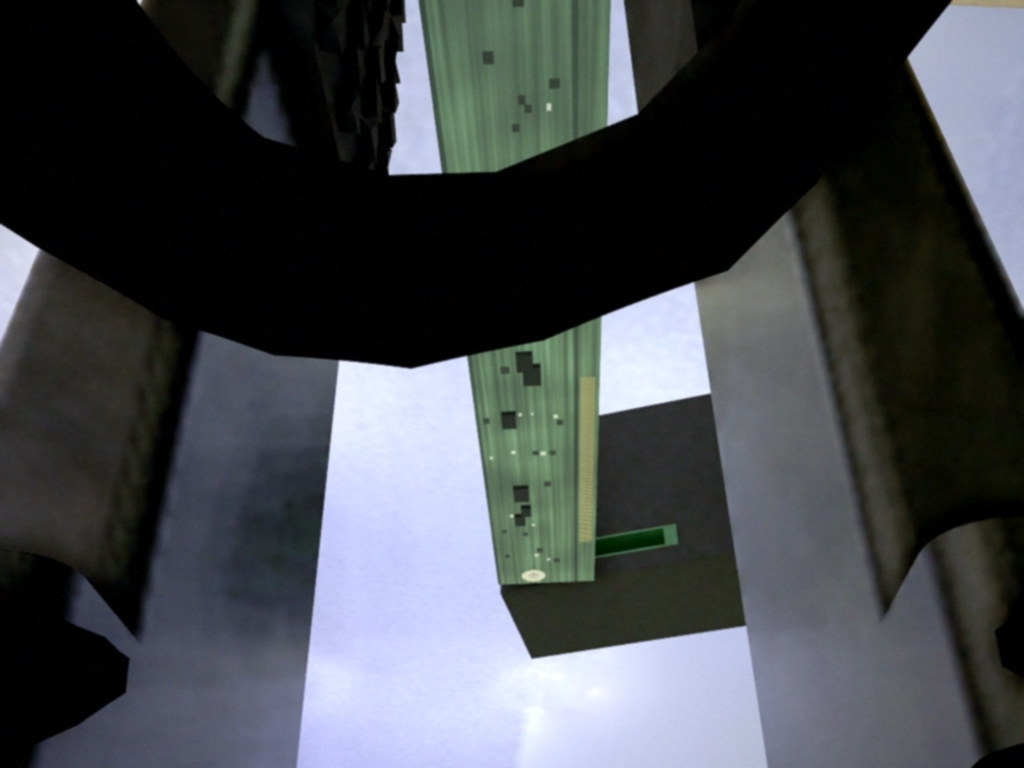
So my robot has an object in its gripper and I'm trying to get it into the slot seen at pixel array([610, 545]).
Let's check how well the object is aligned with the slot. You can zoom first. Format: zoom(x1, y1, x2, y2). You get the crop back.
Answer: zoom(440, 340, 830, 730)
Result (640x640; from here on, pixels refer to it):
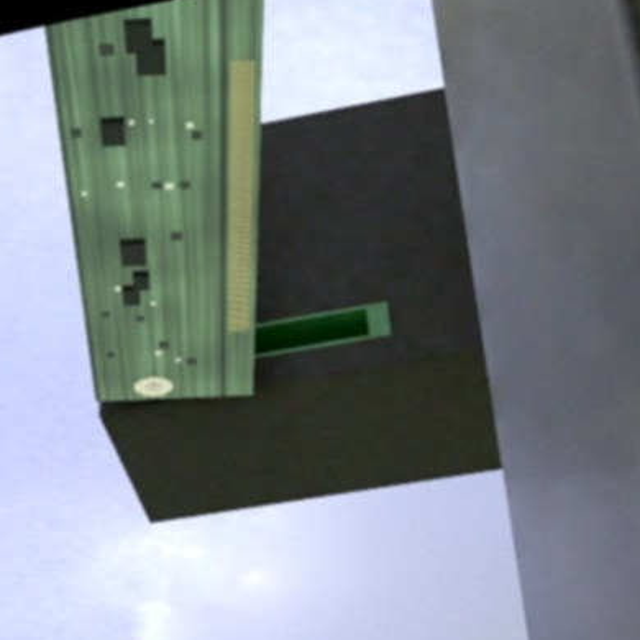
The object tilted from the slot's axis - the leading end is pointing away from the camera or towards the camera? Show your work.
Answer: Leading end at x=173, y=394
50 mm back along its center line: x=162, y=177
If it were straight, that would be at x=53, y=111
The difference has a component of 83.2 px towards the camera
At about 6.47 px/mm, that's 83.2 / 6.47 = 12.9 mm
Its back end leans asin(12.9 / 50) = 15° that way, so its leading end points away from the camera
Answer: Away
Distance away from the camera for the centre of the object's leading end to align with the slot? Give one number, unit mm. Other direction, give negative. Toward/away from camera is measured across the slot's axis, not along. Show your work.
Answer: Leading end at x=173, y=394, slot at x=279, y=336
Gap along the axis ≈ 3.6 mm
Pushed straight in, it lands at x=181, y=411
Its miss has a component of 34.2 px towards the camera
Scale that way ≈ 6.18 px/mm
Offset = 34.2 / 6.18 = 5.5 mm
Answer: 5.5
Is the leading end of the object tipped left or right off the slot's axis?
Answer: Left
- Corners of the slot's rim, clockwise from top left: x=192, y=338, x=366, y=308, x=369, y=335, x=193, y=365
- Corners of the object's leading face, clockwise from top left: x=95, y=394, x=252, y=387, x=252, y=395, x=95, y=401
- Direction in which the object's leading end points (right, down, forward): [0.05, 0.59, 0.81]
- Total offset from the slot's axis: 16.0 mm
